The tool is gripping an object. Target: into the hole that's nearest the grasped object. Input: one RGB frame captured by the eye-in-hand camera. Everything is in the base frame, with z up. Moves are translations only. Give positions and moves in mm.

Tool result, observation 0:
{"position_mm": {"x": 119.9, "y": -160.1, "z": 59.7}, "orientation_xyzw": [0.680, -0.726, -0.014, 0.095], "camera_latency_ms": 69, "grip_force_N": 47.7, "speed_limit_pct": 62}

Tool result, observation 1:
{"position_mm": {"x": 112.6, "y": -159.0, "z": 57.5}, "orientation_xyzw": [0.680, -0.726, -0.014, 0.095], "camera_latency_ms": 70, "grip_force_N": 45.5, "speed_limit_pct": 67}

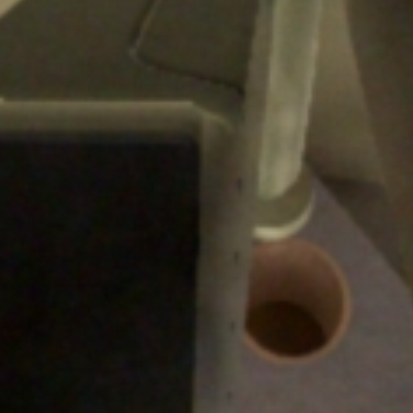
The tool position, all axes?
{"x": 112.6, "y": -159.0, "z": 57.5}
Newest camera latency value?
70 ms
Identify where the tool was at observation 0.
{"x": 119.9, "y": -160.1, "z": 59.7}
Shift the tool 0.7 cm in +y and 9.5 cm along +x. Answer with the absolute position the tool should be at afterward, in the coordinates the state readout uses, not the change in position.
{"x": 207.6, "y": -152.0, "z": 57.5}
